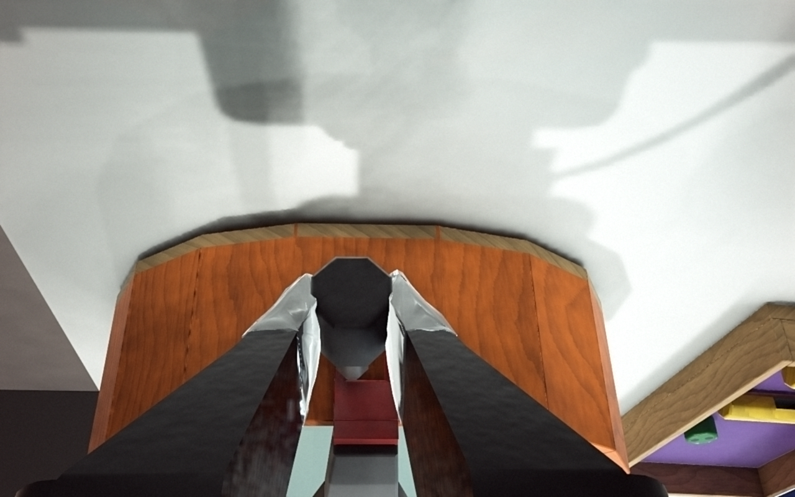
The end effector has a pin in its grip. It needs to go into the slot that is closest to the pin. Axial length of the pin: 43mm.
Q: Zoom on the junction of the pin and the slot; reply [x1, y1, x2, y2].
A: [240, 220, 500, 480]
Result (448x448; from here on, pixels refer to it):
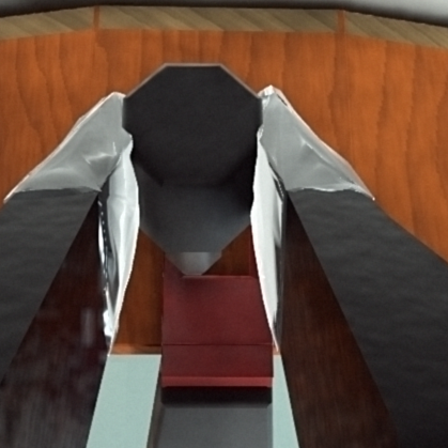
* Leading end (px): (193, 259)
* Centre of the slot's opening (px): (218, 199)
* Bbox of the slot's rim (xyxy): [183, 128, 253, 275]
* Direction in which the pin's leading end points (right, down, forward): [-0.04, 0.52, 0.85]
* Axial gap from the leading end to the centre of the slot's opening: 2 mm
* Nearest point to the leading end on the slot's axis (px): (218, 194)
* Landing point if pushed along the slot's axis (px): (193, 264)
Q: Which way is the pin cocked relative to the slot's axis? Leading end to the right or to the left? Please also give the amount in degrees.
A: 0°
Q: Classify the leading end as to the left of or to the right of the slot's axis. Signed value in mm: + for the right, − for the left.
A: -3
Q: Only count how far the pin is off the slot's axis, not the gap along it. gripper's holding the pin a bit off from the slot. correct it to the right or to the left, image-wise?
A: to the right
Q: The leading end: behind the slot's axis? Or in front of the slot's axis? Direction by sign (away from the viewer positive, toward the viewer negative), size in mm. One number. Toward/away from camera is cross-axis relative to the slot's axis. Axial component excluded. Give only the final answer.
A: -11
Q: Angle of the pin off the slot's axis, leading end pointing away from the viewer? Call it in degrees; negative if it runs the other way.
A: 1
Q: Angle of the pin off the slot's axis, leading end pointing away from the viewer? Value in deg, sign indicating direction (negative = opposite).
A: 1
